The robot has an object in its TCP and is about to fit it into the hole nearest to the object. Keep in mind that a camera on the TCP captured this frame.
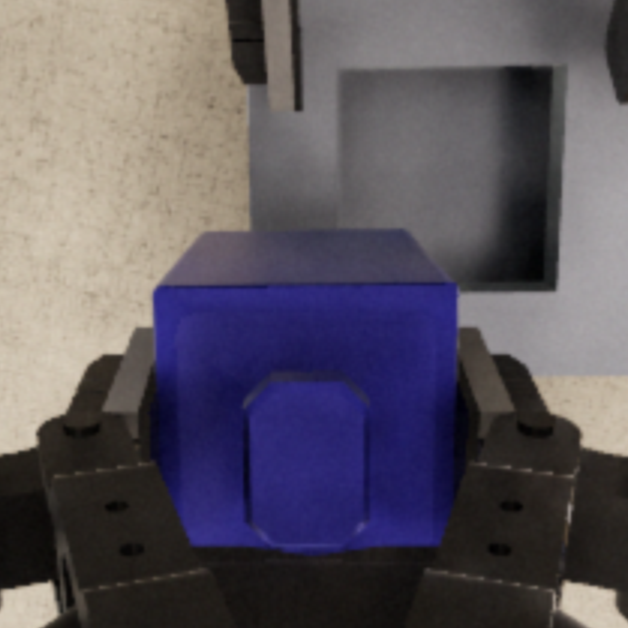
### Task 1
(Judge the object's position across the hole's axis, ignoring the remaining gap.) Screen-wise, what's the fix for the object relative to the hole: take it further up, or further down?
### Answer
Take it further up on the screen.

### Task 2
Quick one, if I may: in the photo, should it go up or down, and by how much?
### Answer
Up, 31.2 mm

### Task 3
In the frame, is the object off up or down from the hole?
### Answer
down

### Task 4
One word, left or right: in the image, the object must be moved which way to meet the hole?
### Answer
right

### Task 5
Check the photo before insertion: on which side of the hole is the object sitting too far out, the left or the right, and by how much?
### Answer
The left, 31.5 mm
